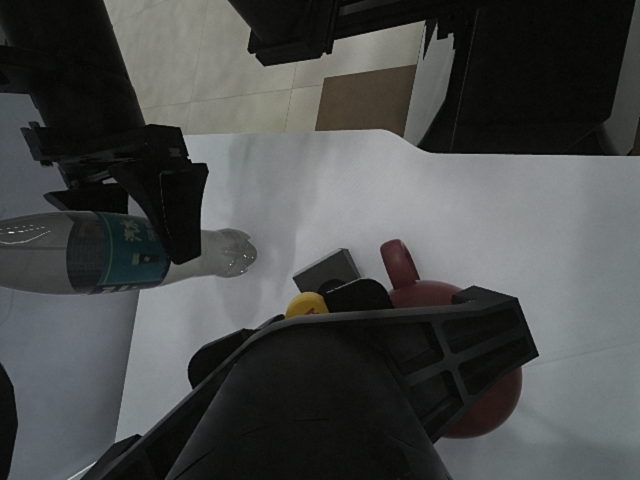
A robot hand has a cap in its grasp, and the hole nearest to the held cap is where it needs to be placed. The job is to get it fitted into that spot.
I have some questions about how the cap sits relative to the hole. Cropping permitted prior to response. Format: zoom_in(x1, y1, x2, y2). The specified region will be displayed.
zoom_in(250, 200, 410, 360)
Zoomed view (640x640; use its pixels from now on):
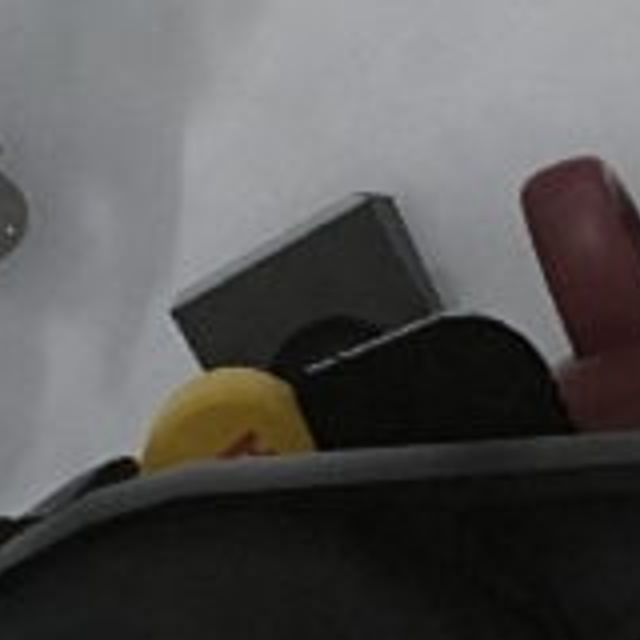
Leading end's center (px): (235, 455)
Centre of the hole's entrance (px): (340, 391)
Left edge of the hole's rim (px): (266, 402)
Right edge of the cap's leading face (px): (321, 442)
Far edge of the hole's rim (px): (351, 465)
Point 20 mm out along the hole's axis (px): (350, 418)
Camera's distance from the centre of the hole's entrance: 20.3 cm
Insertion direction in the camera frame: [-0.03, -0.01, 1.00]
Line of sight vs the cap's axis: 16.2°
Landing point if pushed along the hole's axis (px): (238, 401)

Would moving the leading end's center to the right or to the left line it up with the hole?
Right

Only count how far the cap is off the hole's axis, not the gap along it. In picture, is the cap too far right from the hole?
No

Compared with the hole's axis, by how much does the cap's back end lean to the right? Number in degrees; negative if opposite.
0.5
